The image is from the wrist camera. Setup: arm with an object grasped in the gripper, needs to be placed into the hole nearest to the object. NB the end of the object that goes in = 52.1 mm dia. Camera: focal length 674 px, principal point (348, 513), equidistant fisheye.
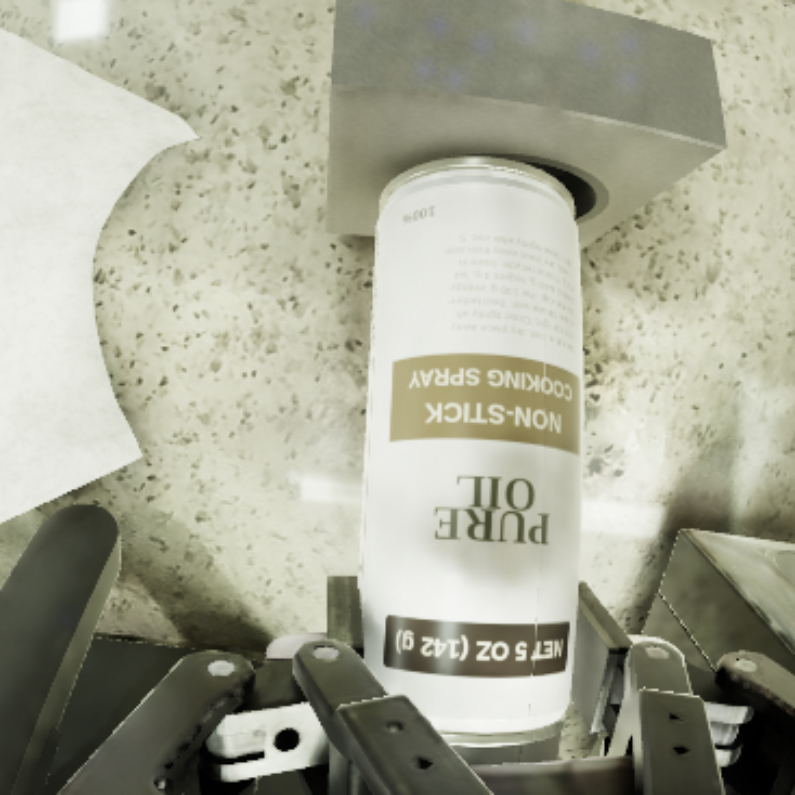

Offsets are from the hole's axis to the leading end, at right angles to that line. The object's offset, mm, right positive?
-6.3 mm
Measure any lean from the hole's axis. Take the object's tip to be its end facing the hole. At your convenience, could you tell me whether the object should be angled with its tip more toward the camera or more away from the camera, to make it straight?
Toward
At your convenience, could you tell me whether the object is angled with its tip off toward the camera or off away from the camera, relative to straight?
Away
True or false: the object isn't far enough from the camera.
True
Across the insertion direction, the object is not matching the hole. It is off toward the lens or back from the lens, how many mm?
Toward the lens, 6.7 mm.
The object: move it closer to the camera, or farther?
Farther
